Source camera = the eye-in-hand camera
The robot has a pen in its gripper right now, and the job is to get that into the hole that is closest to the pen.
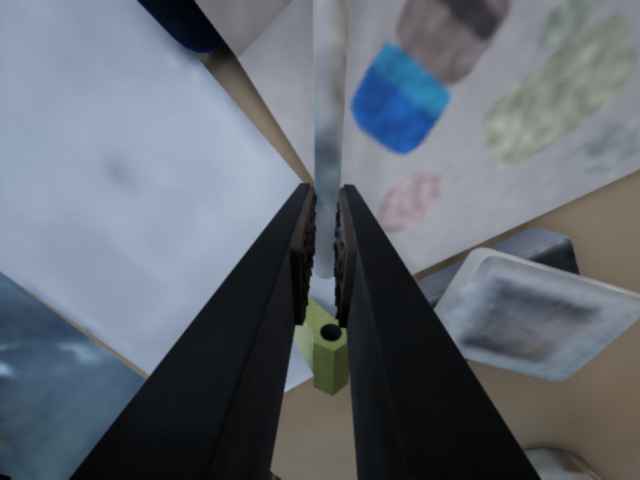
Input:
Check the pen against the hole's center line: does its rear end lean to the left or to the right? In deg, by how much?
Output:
0 degrees
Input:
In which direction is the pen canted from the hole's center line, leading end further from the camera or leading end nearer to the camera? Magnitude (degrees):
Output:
2 degrees further
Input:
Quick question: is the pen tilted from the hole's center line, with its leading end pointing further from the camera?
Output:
yes
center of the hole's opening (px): [331, 332]
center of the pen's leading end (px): [325, 275]
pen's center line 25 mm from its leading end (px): [326, 224]
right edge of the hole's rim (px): [341, 332]
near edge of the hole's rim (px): [330, 340]
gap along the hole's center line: 34.7 mm
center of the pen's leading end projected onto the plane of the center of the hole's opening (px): [324, 331]
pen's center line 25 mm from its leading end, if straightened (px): [326, 223]
